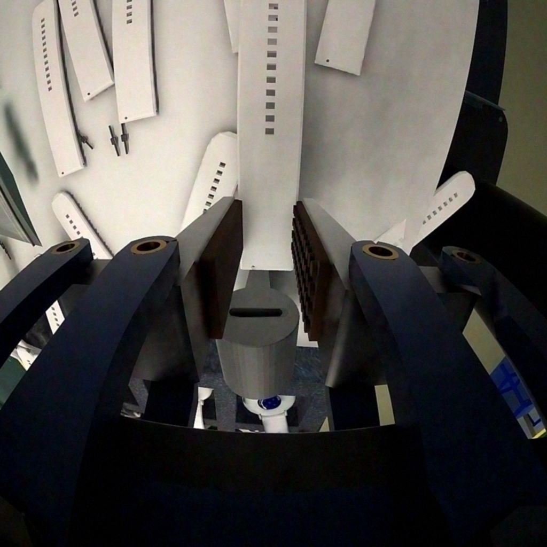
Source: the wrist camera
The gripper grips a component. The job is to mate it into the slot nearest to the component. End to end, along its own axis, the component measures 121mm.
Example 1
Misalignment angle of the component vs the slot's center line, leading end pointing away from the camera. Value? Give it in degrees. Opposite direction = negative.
0
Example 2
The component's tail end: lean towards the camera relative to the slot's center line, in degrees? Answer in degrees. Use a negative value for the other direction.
0
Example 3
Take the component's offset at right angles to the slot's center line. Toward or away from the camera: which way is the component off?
Away from the camera
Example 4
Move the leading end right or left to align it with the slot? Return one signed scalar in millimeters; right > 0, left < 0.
-5.0
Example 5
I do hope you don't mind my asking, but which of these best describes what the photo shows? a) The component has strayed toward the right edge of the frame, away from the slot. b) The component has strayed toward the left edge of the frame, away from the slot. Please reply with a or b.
a
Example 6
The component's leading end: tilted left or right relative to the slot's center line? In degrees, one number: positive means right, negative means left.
-1
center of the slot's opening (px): [255, 312]
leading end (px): [266, 268]
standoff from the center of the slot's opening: 15.8 mm
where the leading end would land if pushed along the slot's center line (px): [266, 298]
